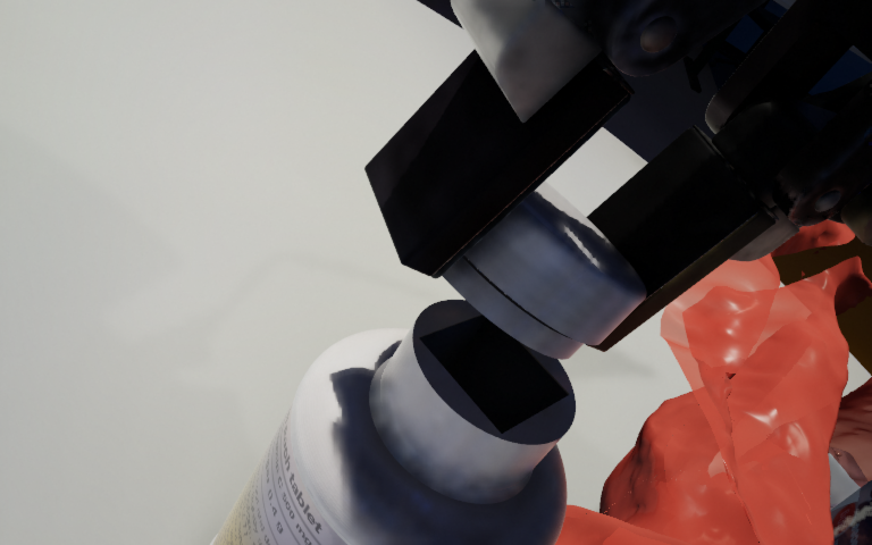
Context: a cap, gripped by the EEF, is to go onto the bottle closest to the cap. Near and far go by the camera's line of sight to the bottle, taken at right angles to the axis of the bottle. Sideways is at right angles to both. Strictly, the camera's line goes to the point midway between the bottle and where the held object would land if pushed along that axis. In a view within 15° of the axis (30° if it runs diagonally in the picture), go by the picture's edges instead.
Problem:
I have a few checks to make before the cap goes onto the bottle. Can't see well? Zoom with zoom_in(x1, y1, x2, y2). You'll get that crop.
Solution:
zoom_in(160, 55, 650, 545)
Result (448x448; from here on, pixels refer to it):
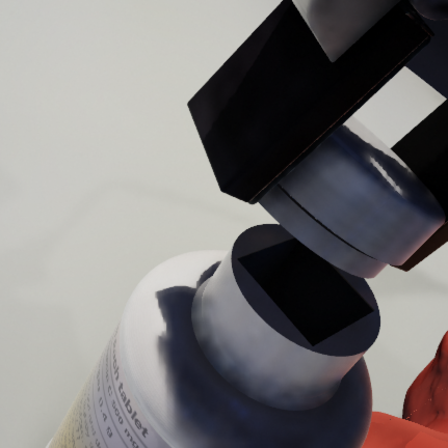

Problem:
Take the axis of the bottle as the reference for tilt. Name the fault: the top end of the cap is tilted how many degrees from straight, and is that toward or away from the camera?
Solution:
16 degrees away from the camera

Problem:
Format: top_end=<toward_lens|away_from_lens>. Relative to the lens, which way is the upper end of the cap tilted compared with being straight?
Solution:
top_end=away_from_lens

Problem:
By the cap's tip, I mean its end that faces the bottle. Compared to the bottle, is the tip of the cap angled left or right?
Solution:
Left.

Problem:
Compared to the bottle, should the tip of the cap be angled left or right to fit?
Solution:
Right.

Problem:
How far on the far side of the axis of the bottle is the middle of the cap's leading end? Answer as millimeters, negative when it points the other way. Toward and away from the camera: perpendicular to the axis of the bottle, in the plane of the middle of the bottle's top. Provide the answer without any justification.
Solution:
2
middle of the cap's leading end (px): [303, 205]
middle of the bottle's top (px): [307, 285]
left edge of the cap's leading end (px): [229, 138]
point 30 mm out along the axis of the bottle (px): [398, 167]
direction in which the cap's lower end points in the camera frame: [-0.63, 0.72, 0.30]
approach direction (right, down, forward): [-0.45, 0.71, 0.54]
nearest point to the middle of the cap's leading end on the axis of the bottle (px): [342, 240]
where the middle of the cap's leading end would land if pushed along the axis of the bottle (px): [271, 250]
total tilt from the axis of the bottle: 17°
